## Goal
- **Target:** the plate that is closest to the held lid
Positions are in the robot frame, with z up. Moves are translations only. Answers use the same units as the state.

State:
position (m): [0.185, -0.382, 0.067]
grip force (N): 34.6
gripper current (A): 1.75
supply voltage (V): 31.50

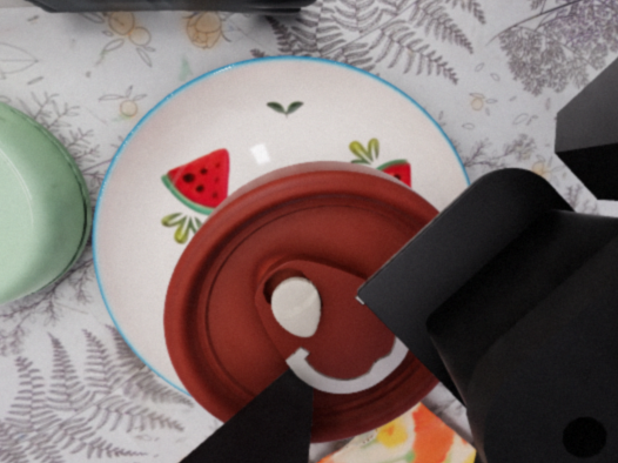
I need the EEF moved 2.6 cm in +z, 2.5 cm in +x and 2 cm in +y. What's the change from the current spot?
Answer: [0.025, 0.020, 0.026]
